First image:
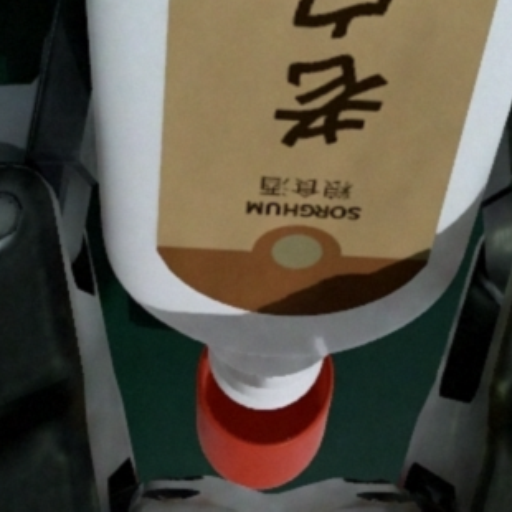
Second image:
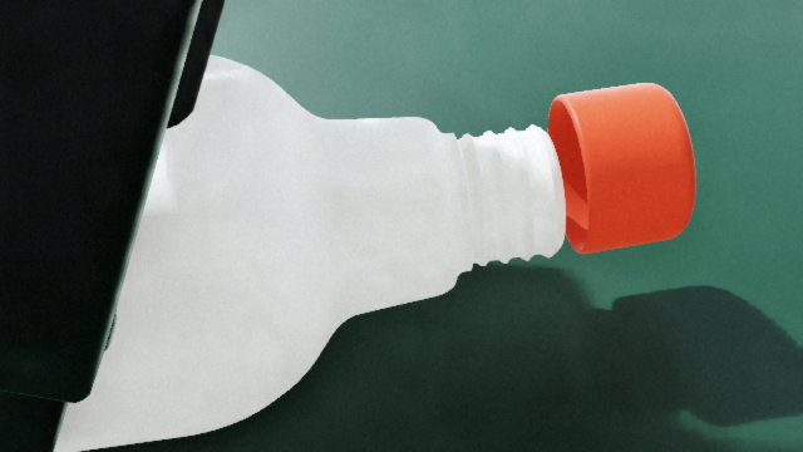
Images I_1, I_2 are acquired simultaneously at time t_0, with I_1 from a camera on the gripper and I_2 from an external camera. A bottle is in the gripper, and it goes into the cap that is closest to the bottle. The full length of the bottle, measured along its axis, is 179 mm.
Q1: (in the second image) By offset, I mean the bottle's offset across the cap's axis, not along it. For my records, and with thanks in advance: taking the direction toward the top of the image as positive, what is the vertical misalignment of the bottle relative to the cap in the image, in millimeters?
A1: -2 mm
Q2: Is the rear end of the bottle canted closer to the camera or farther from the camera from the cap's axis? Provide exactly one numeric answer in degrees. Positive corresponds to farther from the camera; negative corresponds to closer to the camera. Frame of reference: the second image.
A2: -1.0
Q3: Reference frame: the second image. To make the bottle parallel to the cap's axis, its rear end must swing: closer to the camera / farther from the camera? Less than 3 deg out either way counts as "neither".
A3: neither
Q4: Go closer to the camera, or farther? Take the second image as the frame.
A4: Closer.
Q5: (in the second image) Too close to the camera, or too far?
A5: Too far.
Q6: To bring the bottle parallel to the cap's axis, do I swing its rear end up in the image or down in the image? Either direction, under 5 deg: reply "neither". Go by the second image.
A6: neither
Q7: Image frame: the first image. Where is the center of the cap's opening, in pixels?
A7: (266, 371)
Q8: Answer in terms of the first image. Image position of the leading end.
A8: (265, 351)
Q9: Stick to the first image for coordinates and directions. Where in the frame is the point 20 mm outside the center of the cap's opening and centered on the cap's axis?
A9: (272, 315)
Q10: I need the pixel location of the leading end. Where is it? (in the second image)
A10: (550, 190)
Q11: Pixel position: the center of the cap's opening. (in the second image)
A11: (566, 175)
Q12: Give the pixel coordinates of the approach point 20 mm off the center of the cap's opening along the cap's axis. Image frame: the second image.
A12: (458, 192)
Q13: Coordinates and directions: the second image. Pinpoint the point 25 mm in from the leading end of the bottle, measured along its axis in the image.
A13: (414, 207)
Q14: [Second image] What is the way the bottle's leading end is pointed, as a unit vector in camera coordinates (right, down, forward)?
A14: [0.99, -0.13, 0.03]
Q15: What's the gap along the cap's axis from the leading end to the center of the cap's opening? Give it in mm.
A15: 3 mm
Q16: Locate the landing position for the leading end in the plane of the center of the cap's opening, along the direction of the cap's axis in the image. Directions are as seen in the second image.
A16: (567, 187)
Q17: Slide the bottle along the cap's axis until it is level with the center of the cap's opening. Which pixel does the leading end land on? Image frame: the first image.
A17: (265, 359)
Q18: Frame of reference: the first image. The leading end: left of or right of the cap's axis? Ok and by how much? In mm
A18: 1 mm left
